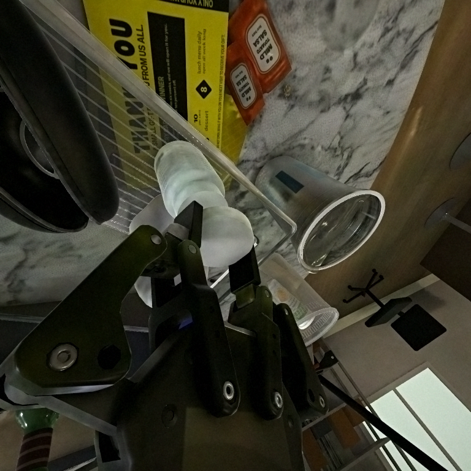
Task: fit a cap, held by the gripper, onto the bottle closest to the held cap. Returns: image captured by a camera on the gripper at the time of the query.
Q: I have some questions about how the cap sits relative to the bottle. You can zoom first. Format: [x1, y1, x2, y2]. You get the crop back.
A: [140, 170, 260, 290]
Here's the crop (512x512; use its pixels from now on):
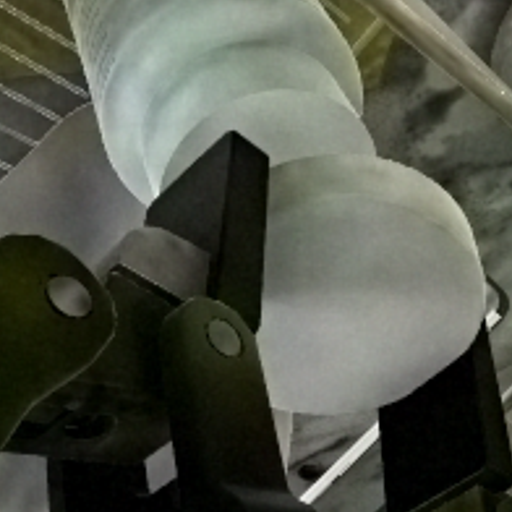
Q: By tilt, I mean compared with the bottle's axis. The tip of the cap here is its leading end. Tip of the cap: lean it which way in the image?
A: Left
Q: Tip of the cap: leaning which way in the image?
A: Right
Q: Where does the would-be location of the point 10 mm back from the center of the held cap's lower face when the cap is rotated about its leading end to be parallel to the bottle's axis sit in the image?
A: (355, 310)
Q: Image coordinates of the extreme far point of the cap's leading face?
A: (378, 361)
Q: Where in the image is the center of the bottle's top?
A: (273, 190)
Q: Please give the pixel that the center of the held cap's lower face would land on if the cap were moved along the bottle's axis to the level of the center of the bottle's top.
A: (287, 185)
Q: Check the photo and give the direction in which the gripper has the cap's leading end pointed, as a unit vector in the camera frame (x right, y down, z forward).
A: [-0.13, -0.66, 0.74]
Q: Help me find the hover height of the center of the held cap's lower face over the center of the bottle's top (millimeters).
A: 25.9 mm
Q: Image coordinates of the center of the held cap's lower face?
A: (333, 271)
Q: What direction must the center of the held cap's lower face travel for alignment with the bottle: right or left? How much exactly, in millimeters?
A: left, 2.7 mm
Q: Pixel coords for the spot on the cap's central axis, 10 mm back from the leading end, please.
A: (338, 314)
